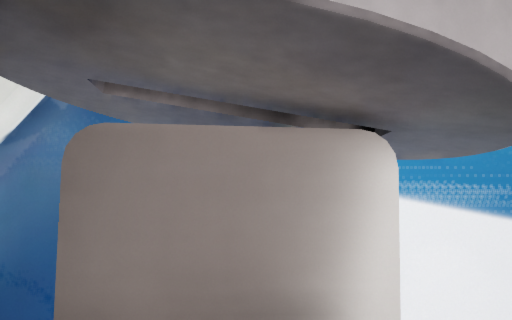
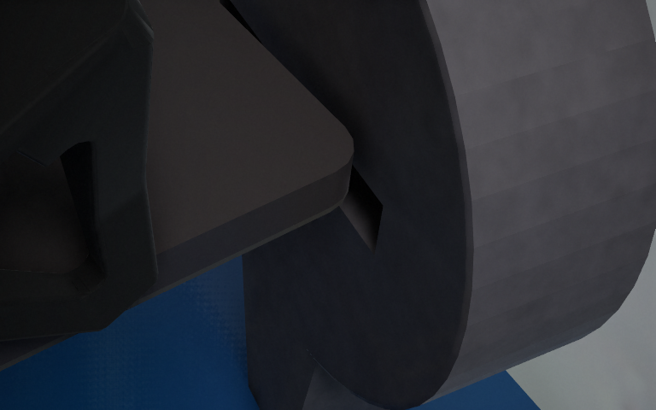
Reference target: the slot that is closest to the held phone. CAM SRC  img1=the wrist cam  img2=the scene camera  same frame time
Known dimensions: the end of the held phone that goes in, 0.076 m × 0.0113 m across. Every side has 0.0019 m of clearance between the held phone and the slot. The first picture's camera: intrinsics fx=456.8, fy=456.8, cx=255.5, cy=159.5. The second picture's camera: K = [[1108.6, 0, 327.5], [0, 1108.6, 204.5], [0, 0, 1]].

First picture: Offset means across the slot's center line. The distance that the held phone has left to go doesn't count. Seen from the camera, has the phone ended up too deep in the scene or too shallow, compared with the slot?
Too shallow
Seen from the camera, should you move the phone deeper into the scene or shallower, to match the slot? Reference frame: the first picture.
Deeper
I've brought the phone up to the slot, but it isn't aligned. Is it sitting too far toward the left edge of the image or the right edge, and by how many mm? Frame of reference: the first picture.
The left edge, 0.8 mm
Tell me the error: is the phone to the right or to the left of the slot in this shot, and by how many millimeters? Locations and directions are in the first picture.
To the left, 0.8 millimeters
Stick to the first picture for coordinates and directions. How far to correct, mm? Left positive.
-0.8 mm
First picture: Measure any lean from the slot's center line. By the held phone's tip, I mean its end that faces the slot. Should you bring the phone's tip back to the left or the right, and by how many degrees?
The right, 8°
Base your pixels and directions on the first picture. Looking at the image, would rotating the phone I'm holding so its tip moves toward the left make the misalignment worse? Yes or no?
Yes
